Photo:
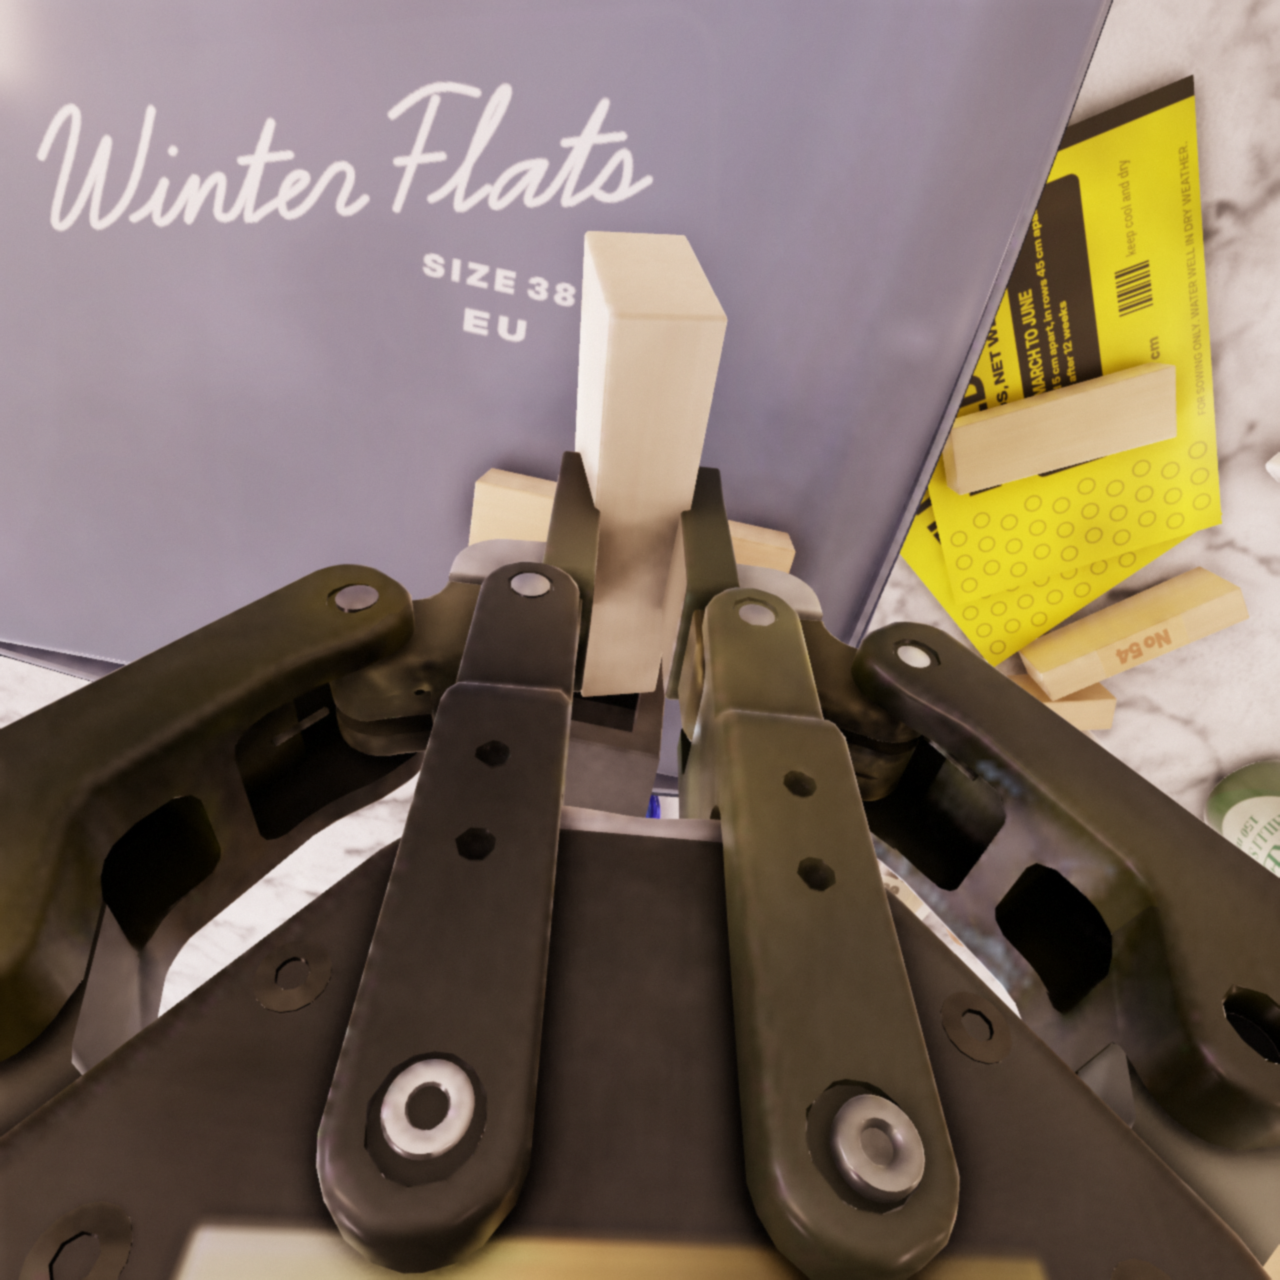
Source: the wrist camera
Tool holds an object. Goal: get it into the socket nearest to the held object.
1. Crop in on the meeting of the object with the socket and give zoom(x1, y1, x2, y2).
zoom(150, 110, 870, 830)
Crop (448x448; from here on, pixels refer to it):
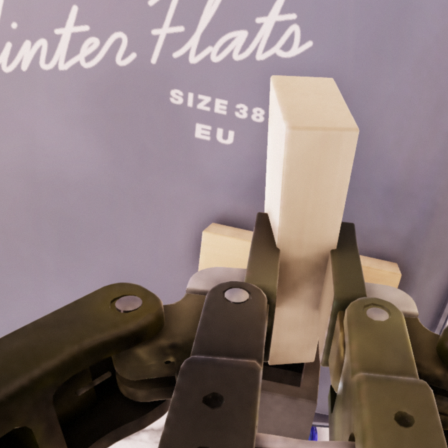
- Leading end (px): (285, 333)
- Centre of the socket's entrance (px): (281, 361)
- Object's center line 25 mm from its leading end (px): (292, 277)
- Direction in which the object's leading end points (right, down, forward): [-0.10, 0.66, 0.75]
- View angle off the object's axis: 41 degrees
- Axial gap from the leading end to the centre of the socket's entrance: 7 mm
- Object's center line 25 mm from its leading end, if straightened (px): (299, 262)
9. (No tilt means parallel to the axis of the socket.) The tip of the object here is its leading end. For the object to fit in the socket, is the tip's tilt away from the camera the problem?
Yes
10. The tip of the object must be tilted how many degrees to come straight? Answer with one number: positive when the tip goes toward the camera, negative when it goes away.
+23°
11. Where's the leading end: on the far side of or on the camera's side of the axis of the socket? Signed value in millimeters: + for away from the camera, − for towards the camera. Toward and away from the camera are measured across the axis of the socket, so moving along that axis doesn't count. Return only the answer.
+6
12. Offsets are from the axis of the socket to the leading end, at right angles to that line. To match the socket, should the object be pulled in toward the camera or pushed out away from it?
Pulled in
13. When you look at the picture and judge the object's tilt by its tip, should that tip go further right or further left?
The tip should go further left.
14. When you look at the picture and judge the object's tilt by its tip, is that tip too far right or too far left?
The tip is too far right.
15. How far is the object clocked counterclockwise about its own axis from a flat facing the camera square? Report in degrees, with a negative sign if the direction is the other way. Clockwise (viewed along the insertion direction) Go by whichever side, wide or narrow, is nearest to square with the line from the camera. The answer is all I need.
+13
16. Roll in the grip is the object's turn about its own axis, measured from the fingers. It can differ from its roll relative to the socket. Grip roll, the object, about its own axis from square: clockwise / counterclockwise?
Counterclockwise
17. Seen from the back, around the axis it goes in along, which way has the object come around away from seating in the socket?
Counterclockwise
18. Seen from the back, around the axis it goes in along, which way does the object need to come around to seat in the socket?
Clockwise
